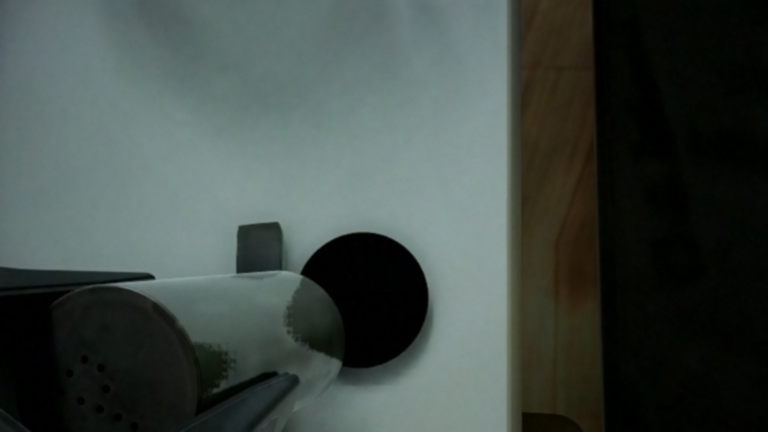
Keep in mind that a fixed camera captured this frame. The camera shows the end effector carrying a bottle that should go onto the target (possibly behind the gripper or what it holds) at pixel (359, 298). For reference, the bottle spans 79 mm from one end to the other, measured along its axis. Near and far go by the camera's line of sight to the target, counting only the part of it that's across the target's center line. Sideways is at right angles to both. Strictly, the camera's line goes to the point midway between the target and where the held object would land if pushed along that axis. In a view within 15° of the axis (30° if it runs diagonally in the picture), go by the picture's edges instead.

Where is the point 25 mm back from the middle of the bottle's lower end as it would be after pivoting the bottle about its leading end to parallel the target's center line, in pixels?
(243, 326)
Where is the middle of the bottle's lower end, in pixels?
(278, 340)
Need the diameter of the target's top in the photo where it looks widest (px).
138
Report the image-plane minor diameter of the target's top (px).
131
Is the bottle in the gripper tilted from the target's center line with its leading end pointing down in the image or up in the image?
up
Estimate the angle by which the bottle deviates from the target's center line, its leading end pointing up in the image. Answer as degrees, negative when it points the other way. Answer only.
+12
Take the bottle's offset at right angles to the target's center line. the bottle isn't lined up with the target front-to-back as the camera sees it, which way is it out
back, away from the camera
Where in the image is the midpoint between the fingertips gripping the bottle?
(216, 335)
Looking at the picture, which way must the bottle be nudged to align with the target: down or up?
Up
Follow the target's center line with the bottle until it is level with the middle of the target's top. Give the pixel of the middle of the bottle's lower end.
(289, 345)
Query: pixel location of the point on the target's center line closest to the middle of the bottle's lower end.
(351, 292)
